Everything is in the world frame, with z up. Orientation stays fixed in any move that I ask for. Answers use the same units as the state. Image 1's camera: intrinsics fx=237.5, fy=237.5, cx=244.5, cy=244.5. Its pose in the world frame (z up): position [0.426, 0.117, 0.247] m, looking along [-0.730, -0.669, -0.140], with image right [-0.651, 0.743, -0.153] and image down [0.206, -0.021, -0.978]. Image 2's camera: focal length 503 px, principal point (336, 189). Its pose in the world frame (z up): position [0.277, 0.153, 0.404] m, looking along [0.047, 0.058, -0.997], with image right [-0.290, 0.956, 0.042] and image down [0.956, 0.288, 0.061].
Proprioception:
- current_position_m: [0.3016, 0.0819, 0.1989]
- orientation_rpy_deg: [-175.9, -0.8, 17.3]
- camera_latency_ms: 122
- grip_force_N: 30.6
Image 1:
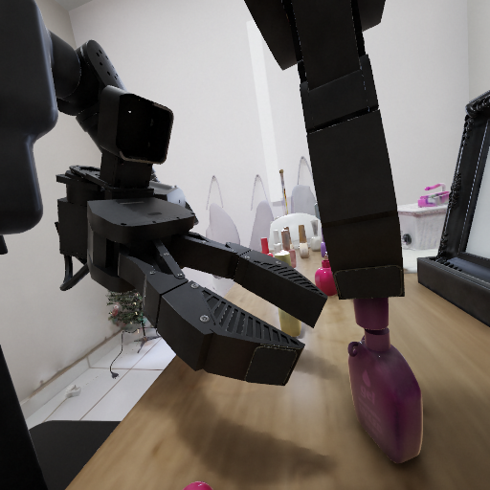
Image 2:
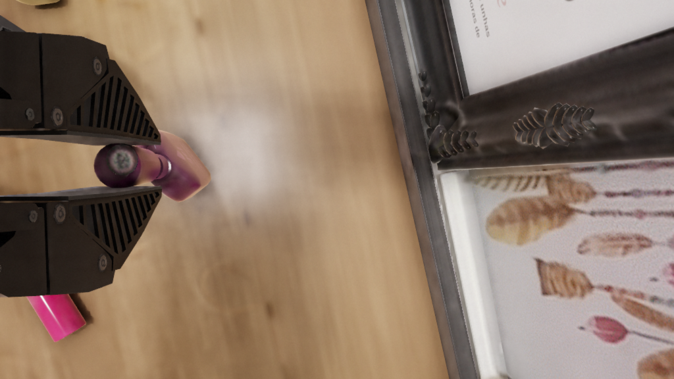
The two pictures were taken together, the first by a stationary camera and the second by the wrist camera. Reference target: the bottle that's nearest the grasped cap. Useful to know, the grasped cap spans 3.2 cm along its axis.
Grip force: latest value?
30.6 N

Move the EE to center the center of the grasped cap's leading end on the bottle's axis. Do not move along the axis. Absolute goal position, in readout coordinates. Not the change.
[0.3014, 0.0838, 0.1989]
